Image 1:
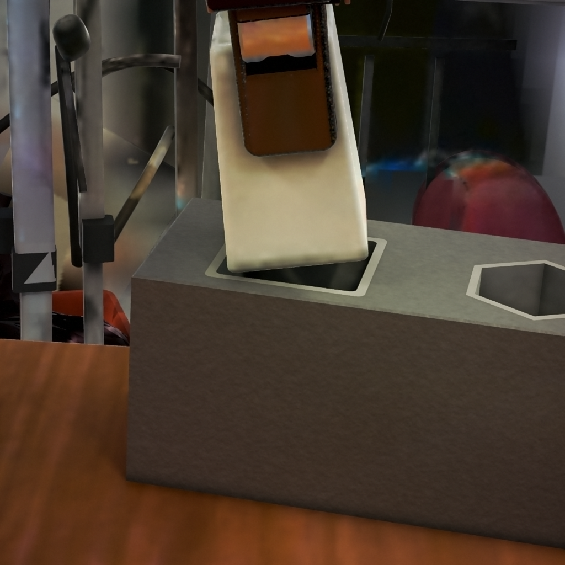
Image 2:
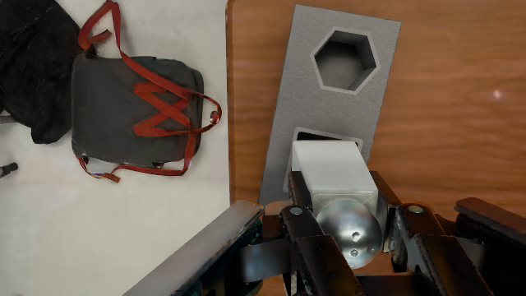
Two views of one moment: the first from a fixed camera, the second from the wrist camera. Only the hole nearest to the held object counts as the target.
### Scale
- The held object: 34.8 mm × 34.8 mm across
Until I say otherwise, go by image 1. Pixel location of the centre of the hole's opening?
(298, 257)
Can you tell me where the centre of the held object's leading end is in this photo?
(299, 237)
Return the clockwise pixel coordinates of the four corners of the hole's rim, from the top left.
(246, 224), (377, 241), (355, 292), (214, 273)
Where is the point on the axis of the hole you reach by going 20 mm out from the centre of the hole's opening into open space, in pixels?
(303, 183)
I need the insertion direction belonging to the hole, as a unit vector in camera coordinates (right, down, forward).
[-0.06, 0.92, 0.39]
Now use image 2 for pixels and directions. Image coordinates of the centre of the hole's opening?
(322, 166)
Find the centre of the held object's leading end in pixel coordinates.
(322, 168)
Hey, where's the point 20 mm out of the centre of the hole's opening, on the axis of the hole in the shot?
(324, 174)
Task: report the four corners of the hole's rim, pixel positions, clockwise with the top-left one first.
(298, 131), (358, 142), (345, 200), (287, 188)
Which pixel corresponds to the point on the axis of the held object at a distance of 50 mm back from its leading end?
(338, 212)
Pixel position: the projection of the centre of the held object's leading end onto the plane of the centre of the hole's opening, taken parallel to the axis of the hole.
(321, 166)
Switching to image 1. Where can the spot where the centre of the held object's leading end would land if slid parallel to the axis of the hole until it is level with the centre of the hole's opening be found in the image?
(297, 256)
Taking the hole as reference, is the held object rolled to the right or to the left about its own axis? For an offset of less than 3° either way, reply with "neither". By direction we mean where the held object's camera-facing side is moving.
Right
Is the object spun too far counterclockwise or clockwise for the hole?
Counterclockwise
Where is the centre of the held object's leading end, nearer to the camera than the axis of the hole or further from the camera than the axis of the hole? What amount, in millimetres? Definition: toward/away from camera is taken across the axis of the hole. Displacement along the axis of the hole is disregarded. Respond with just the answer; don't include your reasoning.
0 mm
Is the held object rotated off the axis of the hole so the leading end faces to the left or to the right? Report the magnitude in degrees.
Right, 10°
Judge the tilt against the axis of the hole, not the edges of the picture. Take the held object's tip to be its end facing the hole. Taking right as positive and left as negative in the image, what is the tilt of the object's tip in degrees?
10°
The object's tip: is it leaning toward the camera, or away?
away
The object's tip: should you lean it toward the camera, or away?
toward
